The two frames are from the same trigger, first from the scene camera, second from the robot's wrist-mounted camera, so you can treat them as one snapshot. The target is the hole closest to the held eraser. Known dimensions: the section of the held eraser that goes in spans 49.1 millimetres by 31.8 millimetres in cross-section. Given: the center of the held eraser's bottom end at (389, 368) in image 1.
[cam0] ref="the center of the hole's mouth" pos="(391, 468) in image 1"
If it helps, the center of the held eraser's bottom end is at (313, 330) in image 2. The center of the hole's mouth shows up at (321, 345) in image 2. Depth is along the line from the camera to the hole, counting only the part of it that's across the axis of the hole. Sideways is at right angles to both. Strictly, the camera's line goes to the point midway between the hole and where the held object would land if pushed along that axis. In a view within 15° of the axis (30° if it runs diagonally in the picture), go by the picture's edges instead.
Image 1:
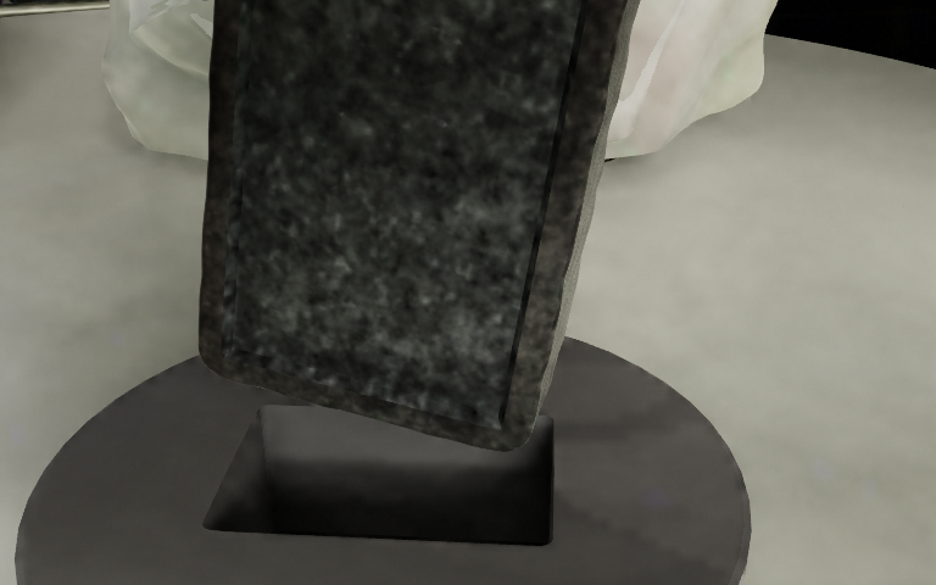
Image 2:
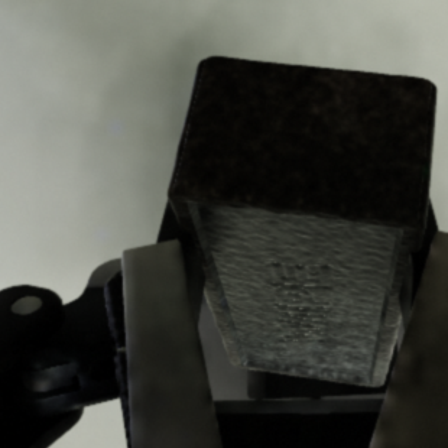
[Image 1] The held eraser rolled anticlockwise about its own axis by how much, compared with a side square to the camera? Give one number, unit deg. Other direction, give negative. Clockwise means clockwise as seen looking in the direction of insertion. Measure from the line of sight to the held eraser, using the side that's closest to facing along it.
-13
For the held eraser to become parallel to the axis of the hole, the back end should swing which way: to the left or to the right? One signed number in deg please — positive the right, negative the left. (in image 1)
-9
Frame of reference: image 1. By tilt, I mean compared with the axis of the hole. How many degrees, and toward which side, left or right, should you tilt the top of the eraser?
9 degrees, left
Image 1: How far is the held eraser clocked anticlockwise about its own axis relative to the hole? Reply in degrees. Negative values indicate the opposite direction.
-9
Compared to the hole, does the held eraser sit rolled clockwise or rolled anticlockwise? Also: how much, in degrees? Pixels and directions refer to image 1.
clockwise, 9°
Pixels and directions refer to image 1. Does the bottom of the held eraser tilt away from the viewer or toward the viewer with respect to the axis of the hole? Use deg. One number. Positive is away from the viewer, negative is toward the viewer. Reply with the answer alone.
1
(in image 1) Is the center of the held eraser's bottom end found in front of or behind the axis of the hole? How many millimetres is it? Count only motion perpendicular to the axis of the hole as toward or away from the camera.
in front, 0.1 mm
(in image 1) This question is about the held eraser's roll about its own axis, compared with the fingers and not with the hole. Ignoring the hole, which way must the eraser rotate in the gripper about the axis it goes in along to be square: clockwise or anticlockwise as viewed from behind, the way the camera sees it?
anticlockwise
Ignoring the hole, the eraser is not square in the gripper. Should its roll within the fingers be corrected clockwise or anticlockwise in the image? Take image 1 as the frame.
Anticlockwise
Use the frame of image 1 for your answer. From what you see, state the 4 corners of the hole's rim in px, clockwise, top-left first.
(260, 404), (554, 415), (554, 547), (197, 530)
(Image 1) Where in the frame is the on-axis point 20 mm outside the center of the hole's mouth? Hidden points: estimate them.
(386, 358)
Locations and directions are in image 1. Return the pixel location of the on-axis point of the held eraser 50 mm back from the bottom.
(434, 39)
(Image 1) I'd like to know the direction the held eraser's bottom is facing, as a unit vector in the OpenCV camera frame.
[-0.15, 0.89, 0.43]
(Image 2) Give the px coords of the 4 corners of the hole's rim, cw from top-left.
(248, 302), (394, 292), (400, 393), (247, 400)
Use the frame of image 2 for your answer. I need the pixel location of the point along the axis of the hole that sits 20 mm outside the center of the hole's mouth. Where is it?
(311, 329)
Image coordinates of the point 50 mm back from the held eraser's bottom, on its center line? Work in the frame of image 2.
(311, 275)
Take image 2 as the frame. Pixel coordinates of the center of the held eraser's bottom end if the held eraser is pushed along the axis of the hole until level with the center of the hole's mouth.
(322, 345)
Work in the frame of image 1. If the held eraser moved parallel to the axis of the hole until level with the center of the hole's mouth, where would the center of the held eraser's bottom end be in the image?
(393, 468)
